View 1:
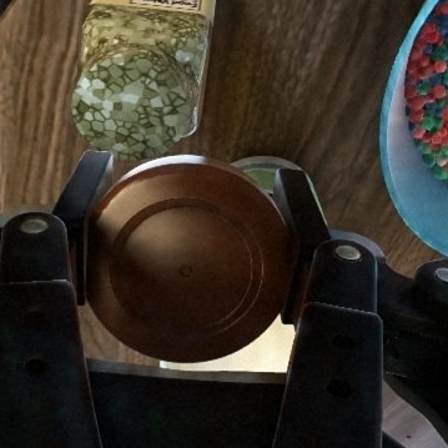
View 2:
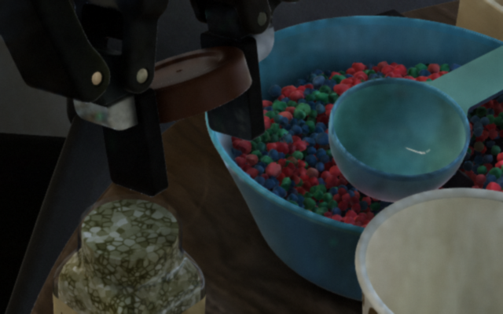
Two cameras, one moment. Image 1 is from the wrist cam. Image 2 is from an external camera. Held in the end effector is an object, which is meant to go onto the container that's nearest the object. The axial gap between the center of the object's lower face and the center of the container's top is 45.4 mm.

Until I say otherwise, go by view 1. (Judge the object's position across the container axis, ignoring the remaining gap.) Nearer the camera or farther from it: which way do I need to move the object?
Nearer the camera.
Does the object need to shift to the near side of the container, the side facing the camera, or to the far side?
near
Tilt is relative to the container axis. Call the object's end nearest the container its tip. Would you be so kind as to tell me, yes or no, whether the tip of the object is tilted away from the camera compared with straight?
Yes
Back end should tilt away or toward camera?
away
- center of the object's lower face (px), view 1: x=187, y=253
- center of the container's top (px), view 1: x=127, y=114
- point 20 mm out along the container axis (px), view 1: x=114, y=154
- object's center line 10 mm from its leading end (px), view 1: x=186, y=269
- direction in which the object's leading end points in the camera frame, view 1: [-0.04, -0.16, 0.99]
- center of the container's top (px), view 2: x=130, y=225
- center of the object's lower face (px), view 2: x=188, y=100
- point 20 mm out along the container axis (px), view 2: x=130, y=179
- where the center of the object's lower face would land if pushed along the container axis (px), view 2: x=185, y=207
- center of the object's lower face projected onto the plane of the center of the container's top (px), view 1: x=199, y=141
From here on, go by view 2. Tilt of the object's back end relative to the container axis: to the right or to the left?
left
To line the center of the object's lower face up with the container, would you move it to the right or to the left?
left
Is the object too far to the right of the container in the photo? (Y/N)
Y
